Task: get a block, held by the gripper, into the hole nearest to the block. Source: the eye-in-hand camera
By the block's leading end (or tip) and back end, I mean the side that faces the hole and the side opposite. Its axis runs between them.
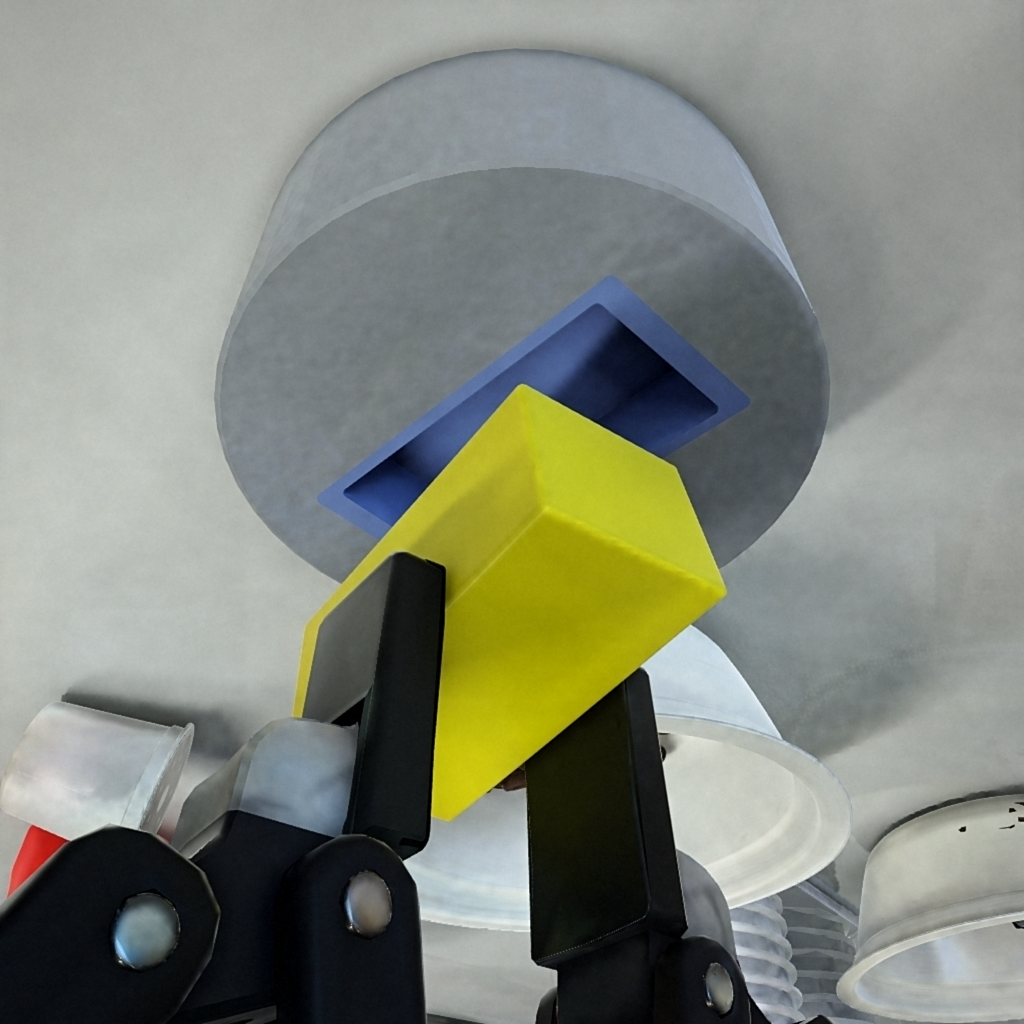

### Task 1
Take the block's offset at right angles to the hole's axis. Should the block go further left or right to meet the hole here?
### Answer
right
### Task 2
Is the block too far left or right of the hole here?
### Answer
left
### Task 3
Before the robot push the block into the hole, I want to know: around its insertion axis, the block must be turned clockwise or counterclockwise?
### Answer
Clockwise
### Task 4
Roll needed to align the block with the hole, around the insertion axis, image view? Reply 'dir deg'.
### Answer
cw 8.8
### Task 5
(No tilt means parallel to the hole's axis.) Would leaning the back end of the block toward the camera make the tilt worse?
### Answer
Yes
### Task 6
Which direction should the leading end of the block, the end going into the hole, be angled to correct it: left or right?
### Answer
right
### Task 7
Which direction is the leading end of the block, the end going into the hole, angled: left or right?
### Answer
left
